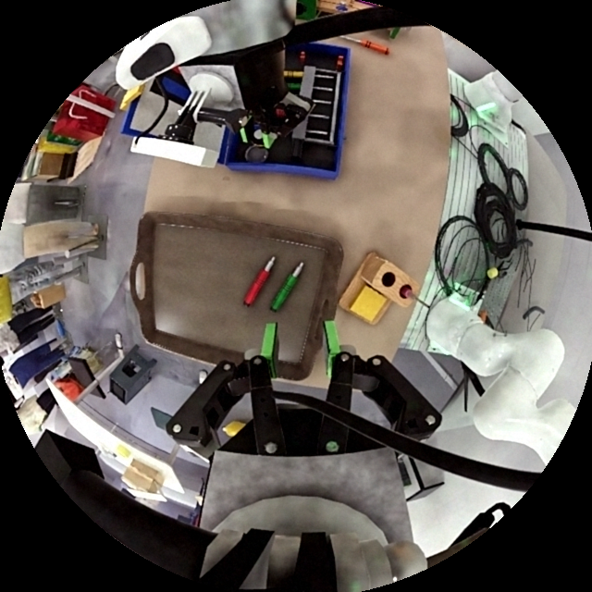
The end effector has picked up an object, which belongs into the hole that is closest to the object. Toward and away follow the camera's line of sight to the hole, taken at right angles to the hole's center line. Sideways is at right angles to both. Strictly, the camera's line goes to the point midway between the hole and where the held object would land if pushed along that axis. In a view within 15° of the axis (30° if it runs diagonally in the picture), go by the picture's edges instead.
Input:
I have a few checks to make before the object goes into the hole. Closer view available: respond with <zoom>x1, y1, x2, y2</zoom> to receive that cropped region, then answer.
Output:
<zoom>220, 90, 320, 190</zoom>
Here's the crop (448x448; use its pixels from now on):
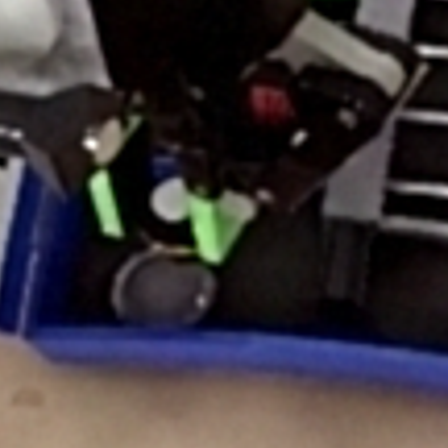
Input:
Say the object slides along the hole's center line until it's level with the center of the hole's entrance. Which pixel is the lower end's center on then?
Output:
(209, 272)
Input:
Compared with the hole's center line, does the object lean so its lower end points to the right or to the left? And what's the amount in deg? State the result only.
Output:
Right, 1 degree
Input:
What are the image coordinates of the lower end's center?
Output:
(190, 228)
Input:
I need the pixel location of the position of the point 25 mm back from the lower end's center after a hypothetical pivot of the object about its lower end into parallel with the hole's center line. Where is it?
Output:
(177, 198)
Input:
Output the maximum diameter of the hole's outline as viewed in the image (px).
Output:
85 px
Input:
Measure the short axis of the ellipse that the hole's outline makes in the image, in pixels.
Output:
72 px
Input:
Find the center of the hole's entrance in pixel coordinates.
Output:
(162, 289)
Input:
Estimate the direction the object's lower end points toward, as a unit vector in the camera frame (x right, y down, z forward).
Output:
[0.03, -0.30, 0.95]
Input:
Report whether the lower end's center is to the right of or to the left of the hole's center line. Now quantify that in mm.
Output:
Right, 18 mm
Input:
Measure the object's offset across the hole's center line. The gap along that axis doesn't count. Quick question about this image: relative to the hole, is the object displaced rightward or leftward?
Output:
It's displaced rightward.
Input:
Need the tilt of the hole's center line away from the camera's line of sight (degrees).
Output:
24 degrees
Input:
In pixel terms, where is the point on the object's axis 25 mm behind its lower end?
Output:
(176, 198)
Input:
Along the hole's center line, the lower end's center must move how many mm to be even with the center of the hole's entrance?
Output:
Unclear from this far: about 32 to 71 mm. A closer look would settle it.
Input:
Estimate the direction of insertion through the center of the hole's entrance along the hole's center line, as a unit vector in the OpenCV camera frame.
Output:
[0.01, -0.31, 0.95]
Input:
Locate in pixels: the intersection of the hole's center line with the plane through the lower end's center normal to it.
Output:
(138, 248)
